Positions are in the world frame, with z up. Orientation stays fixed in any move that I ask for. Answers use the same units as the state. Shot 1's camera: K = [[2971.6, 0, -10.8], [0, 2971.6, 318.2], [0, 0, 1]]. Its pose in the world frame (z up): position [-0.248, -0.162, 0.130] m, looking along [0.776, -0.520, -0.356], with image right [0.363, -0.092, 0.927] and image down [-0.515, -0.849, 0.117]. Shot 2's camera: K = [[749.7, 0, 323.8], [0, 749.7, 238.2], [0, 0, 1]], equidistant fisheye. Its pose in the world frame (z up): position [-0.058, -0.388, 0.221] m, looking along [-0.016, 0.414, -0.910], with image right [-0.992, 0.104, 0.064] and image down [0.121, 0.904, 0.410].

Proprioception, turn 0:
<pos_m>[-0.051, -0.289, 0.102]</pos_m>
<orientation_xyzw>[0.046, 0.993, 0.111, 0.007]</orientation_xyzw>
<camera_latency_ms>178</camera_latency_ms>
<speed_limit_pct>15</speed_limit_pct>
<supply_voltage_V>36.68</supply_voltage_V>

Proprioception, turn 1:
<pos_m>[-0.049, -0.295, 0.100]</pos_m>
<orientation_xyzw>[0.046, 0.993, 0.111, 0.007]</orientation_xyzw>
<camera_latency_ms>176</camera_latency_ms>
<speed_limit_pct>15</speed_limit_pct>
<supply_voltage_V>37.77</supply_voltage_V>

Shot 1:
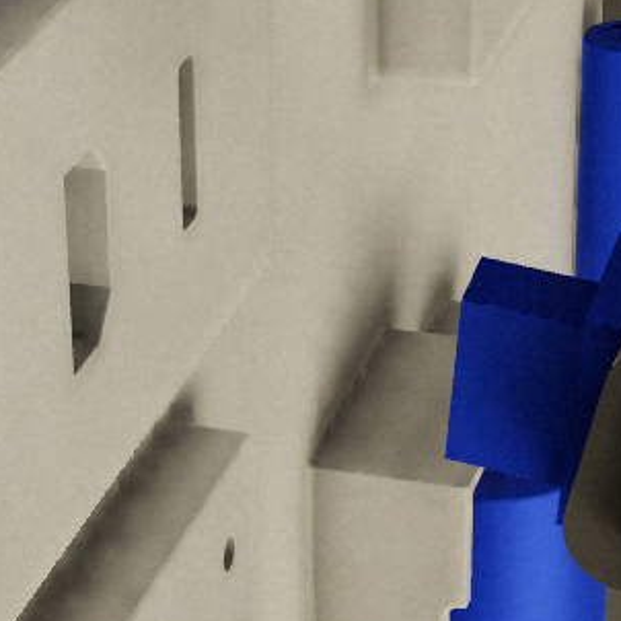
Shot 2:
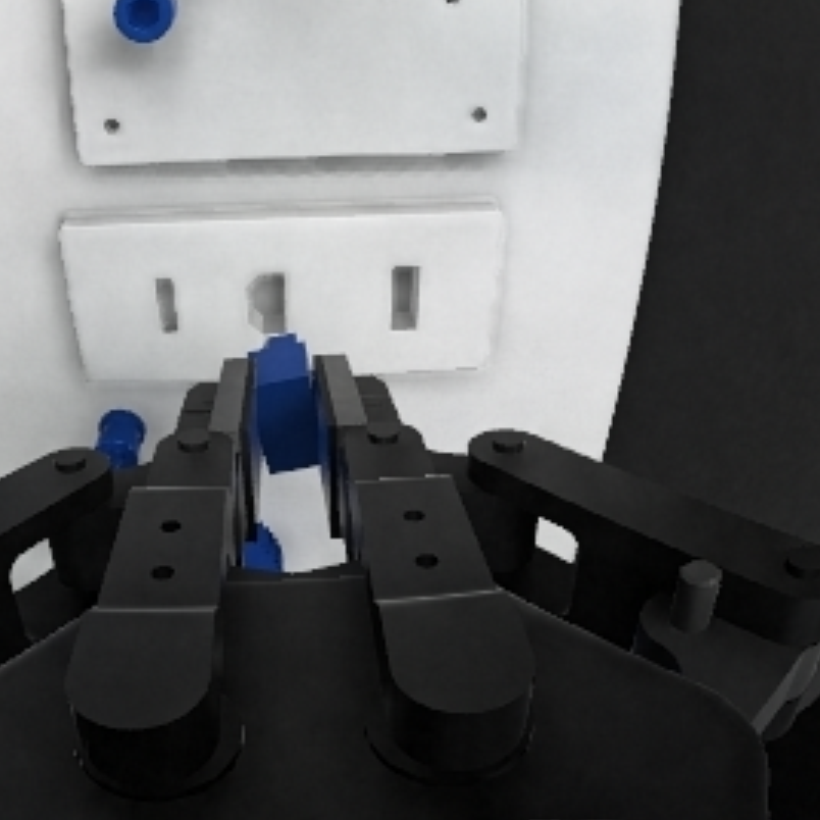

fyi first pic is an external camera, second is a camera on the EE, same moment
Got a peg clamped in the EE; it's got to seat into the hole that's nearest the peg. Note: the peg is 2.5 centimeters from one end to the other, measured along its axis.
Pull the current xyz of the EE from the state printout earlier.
[-0.049, -0.295, 0.100]

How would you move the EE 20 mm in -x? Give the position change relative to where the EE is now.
[-0.020, 0.000, 0.000]

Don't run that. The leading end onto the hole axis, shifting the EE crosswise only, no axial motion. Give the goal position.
[-0.044, -0.293, 0.100]
